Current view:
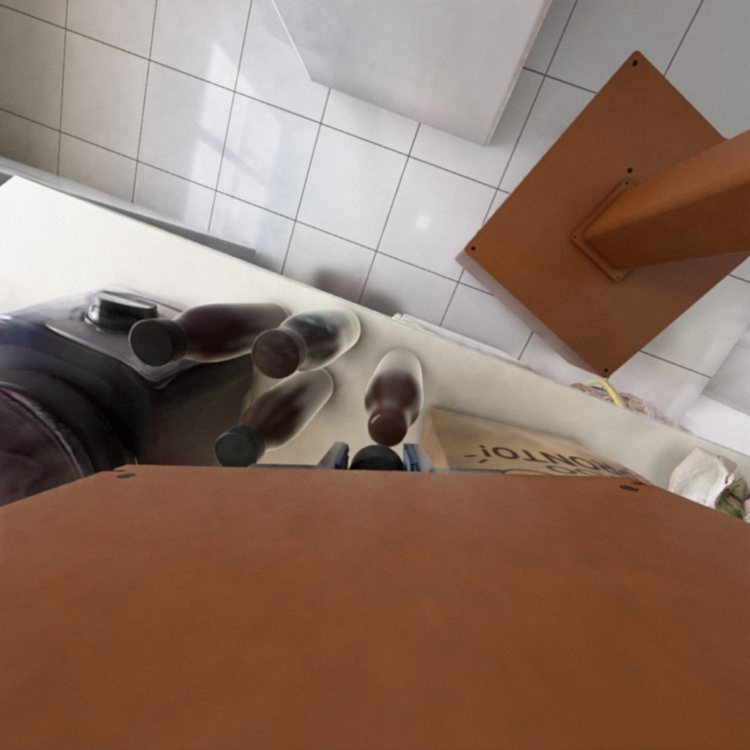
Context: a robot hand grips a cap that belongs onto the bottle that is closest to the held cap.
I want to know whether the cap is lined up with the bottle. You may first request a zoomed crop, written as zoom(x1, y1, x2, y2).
zoom(280, 370, 420, 510)
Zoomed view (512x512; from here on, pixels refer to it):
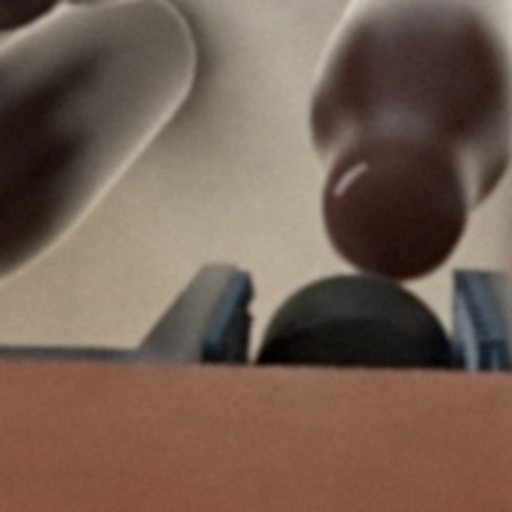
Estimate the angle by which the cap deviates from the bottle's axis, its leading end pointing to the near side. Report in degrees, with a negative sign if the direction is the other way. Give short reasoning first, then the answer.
Leading end at (357, 361)
10 mm back along its center line: (350, 396)
If it were straight, that would be at (349, 397)
The difference has a component of 1.1 px to the near side
At about 5.8 px/mm, that's 1.1 / 5.8 = 0.2 mm
Its back end leans asin(0.2 / 10) = 1° that way, so its leading end points to the far side
Final answer: -1
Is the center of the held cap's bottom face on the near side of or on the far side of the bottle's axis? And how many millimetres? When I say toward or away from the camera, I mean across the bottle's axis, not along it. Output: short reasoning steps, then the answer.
Leading end at (357, 361), bottle at (391, 225)
Gap along the axis ≈ 21.2 mm
Pushed straight on, it lands at (371, 297)
Its miss has a component of 75.2 px to the far side
Scale that way ≈ 5.16 px/mm
Offset = 75.2 / 5.16 = 14.6 mm
Final answer: Far side, 14.6 mm
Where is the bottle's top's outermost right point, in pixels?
(451, 238)
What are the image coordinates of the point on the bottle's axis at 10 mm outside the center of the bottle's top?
(385, 250)
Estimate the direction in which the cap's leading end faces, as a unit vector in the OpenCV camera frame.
[0.11, -0.23, 0.97]
